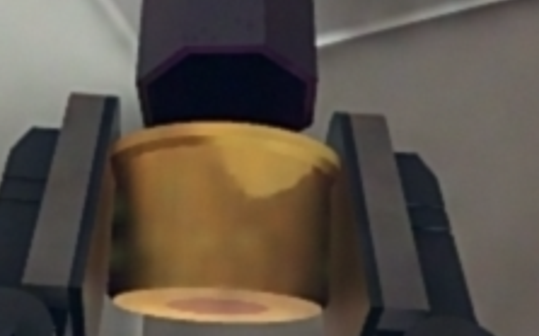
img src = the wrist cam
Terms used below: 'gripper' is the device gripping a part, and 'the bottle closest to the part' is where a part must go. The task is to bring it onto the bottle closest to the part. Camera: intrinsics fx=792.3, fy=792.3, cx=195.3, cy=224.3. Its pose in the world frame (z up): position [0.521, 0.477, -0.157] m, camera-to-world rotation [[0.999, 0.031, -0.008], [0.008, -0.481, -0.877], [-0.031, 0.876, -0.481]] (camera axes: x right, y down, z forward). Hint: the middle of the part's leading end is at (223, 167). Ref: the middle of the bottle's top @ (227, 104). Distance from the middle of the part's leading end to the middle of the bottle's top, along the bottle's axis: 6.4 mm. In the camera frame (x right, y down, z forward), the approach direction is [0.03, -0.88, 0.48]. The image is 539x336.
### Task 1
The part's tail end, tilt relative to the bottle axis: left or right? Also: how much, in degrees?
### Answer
left, 1°
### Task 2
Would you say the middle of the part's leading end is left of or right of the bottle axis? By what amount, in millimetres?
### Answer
left, 0.4 mm
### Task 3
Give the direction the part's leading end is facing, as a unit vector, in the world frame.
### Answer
[0.02, 0.24, -0.97]
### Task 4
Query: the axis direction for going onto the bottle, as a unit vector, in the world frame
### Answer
[0.00, 0.00, -1.00]
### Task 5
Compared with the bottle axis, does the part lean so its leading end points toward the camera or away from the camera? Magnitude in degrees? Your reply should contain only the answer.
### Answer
toward, 14°
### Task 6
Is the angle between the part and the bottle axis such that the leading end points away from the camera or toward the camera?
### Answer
toward
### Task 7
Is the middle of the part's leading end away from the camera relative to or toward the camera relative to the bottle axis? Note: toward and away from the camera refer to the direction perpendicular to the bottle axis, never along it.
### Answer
away
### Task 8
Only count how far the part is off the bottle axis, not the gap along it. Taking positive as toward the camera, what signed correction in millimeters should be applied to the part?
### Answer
+5.9 mm
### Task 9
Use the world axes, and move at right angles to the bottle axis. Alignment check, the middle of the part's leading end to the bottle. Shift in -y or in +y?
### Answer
+y
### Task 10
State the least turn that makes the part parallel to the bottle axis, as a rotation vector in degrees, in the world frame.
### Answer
[-14, 1, 0]
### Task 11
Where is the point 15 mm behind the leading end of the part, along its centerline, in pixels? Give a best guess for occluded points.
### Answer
(218, 271)
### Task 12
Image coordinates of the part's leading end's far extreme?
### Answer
(223, 200)
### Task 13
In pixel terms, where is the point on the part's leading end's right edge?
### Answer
(340, 171)
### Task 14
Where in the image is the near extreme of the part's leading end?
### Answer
(222, 122)
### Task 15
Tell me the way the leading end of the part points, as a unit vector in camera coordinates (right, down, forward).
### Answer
[0.05, -0.97, 0.25]
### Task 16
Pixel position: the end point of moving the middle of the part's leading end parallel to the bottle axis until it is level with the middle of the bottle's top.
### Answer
(223, 129)
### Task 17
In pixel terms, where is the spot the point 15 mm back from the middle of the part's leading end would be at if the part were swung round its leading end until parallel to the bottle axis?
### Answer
(221, 262)
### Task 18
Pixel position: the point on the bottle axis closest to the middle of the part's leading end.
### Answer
(226, 143)
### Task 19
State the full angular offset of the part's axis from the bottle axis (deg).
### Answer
14°
